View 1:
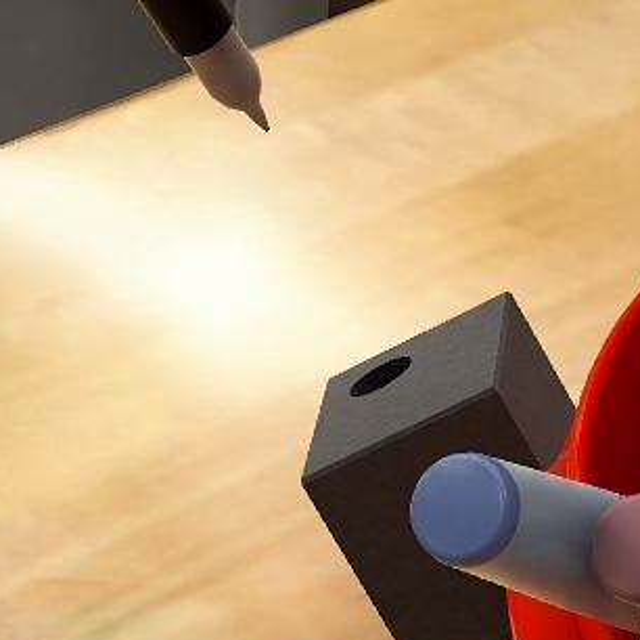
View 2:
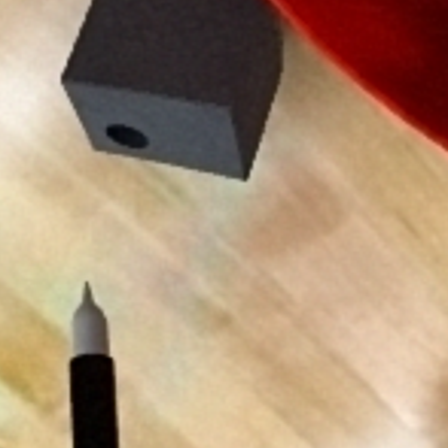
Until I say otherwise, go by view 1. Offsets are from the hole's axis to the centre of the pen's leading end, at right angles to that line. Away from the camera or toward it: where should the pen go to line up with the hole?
Away from it
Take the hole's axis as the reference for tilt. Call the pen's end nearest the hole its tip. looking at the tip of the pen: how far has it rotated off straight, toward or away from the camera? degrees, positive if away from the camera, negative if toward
+22°
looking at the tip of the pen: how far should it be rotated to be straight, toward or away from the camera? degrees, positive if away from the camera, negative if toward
-22°
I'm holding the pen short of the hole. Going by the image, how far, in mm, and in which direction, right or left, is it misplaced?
2.9 mm, right
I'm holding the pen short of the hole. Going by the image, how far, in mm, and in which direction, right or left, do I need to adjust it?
2.9 mm, left
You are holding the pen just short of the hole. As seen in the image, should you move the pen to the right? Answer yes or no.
No
